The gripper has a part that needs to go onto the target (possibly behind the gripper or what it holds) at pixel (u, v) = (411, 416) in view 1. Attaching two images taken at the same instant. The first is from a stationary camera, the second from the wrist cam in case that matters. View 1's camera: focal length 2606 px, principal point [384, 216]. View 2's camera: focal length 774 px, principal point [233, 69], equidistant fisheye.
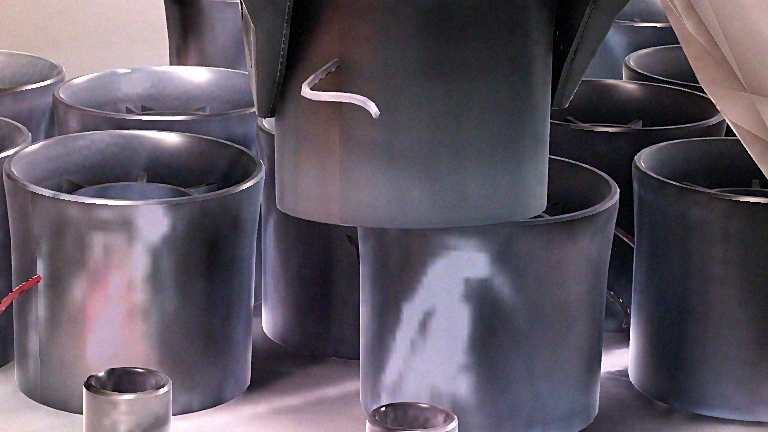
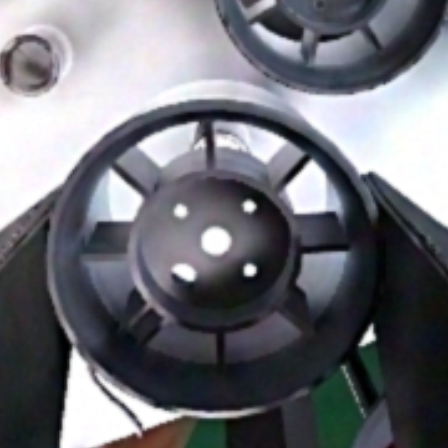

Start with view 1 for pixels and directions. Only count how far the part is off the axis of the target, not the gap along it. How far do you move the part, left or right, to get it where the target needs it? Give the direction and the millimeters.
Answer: 1.5 mm right
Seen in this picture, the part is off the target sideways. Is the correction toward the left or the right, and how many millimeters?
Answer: Toward the right, 1.5 mm
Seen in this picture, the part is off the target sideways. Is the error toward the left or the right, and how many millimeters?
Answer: Toward the left, 1.5 mm
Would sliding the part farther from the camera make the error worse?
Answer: Yes
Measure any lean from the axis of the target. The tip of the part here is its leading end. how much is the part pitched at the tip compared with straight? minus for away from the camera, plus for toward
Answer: +6°
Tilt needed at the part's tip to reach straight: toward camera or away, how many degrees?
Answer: Away, 6°
